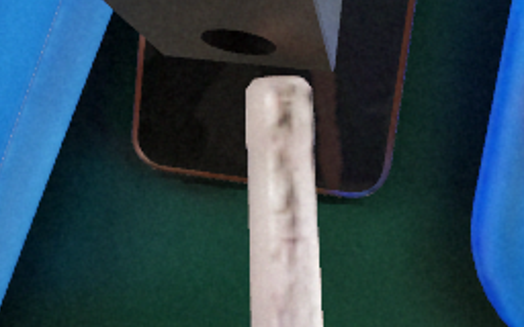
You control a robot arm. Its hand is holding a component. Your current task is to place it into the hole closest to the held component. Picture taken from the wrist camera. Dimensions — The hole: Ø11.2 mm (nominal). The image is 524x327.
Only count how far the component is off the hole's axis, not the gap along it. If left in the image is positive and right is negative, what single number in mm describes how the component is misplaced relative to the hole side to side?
-6.3 mm
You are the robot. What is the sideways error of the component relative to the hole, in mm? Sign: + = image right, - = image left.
+6.3 mm
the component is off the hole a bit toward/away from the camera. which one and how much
toward, 2.1 mm
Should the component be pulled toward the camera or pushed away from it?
pushed
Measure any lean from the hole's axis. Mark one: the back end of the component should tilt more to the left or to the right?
left
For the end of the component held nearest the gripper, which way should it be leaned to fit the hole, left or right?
left
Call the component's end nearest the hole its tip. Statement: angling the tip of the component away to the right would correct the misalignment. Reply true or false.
true
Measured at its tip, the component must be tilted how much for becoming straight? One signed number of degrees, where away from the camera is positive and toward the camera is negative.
+6°
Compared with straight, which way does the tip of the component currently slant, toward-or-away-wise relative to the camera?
Toward the camera
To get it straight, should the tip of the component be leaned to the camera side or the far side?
Lean it 6° to the far side.
